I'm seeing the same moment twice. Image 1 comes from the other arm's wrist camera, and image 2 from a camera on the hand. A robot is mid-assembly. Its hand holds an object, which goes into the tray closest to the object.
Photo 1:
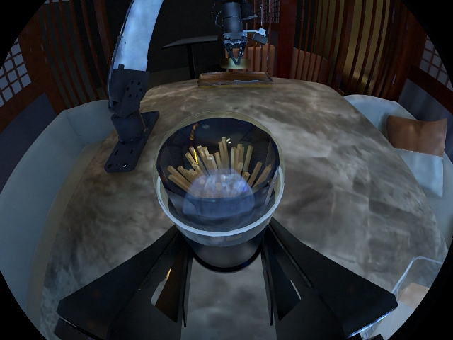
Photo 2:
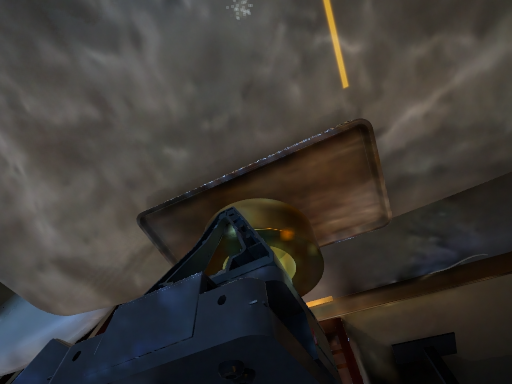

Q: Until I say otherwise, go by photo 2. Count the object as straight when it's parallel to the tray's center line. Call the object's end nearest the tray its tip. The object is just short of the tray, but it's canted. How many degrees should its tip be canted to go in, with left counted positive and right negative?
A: -3°
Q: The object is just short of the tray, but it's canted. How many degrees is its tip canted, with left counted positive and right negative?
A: +3°
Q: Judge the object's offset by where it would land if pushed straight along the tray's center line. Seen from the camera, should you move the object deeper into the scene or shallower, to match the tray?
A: Shallower
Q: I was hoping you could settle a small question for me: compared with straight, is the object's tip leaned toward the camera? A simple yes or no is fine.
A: Yes
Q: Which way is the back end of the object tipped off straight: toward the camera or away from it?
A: The back end is tipped away from the camera.
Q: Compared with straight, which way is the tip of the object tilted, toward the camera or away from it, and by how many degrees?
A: Toward the camera, 10°
